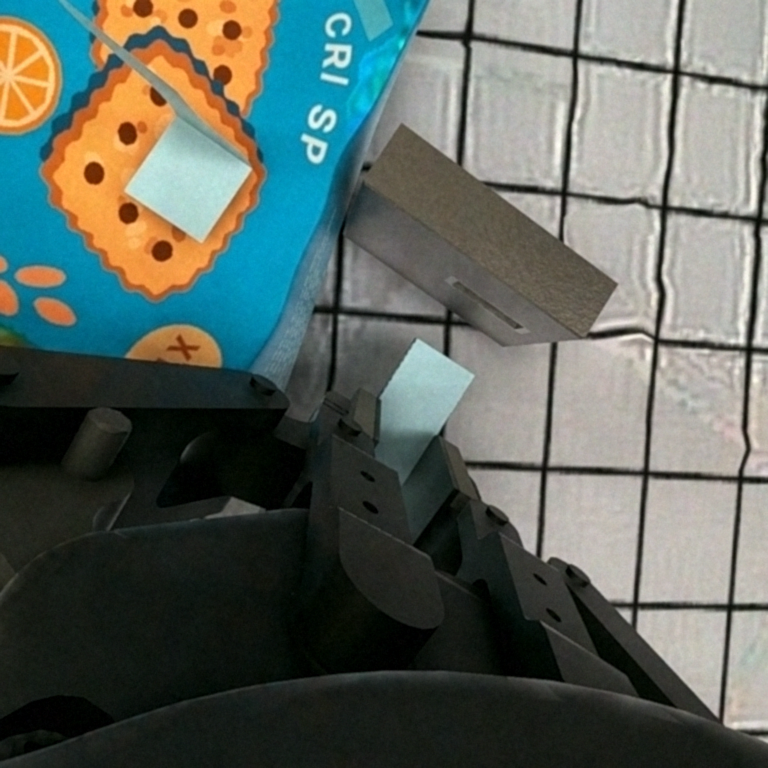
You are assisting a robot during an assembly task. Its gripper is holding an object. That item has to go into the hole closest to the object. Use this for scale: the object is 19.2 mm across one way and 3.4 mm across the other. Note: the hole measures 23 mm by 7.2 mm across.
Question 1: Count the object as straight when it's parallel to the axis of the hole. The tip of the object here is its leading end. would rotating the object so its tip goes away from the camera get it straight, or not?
yes
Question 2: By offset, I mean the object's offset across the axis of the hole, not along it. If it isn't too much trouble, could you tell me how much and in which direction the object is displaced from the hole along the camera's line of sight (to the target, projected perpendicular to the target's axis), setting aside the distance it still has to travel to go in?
5.3 mm toward the camera
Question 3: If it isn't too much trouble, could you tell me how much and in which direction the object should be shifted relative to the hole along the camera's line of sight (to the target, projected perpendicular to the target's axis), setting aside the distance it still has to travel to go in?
5.3 mm away from the camera
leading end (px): (445, 356)
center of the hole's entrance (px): (487, 305)
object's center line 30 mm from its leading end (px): (386, 449)
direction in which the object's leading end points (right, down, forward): [0.53, -0.84, -0.04]
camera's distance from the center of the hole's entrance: 16.8 cm
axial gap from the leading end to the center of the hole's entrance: 19.5 mm
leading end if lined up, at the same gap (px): (450, 363)
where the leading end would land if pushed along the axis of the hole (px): (483, 297)
